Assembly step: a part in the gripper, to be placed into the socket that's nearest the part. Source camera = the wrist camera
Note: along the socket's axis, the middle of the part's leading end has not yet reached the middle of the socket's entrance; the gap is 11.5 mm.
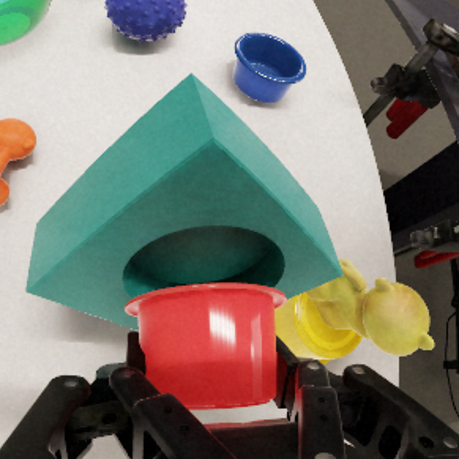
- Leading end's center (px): (205, 301)
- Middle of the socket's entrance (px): (204, 279)
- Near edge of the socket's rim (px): (197, 226)
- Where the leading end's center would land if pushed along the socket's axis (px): (202, 279)
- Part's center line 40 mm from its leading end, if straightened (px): (214, 392)
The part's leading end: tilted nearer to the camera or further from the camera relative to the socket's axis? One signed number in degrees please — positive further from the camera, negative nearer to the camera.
-16
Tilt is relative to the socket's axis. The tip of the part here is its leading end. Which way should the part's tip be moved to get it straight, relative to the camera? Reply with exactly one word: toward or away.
away
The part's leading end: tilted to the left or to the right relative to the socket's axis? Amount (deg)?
Right, 3°
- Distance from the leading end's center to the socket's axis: 1 mm
